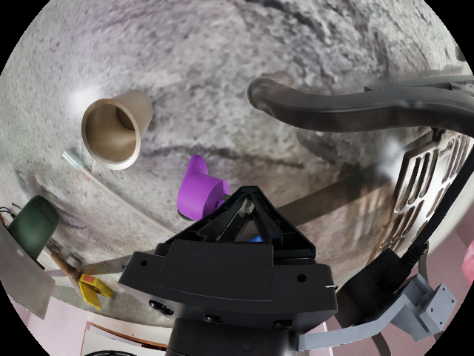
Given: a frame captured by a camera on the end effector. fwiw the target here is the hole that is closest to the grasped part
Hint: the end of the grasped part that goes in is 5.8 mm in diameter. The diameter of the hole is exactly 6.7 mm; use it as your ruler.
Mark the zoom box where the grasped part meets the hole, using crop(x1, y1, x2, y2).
crop(190, 140, 290, 240)
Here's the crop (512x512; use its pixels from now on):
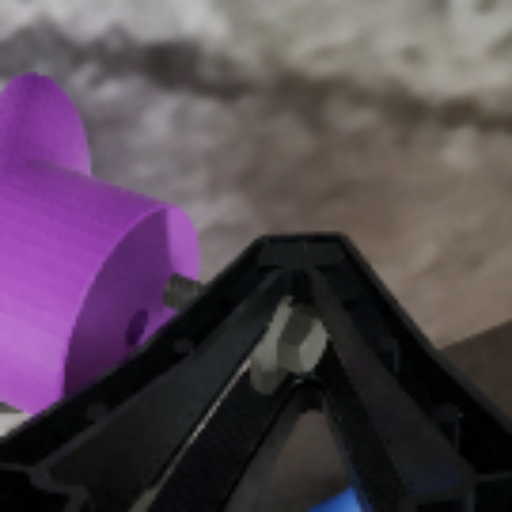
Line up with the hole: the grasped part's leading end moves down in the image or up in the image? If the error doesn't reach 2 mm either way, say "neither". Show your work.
Leading end at (168, 288), hole at (137, 327)
Gap along the axis ≈ 2.8 mm
Pushed straight in, it lands at (154, 282)
Its miss has a component of 47.7 px up in the image
Scale that way ≈ 6.11 px/mm
Offset = 47.7 / 6.11 = 7.8 mm
Answer: down
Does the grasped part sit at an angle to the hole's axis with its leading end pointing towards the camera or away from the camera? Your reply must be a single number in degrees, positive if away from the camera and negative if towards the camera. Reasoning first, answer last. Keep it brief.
If it were straight, the grasped part would be seen about 66° from end-on
It's seen about 61° from end-on
Its back end leans 66 - 61 = 5° towards the camera, so its leading end points away from the camera
Answer: 5
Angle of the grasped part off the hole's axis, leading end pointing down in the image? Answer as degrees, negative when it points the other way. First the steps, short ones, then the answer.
Leading end at (168, 288)
20 mm back along its center line: (276, 329)
If it were straight, that would be at (279, 331)
The difference has a component of 0.0 px down in the image
At about 6.5 px/mm, that's 0.0 / 6.5 = 0.0 mm
Its back end leans asin(0.0 / 20) = 0° that way
Answer: 0
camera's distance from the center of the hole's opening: 14.9 cm
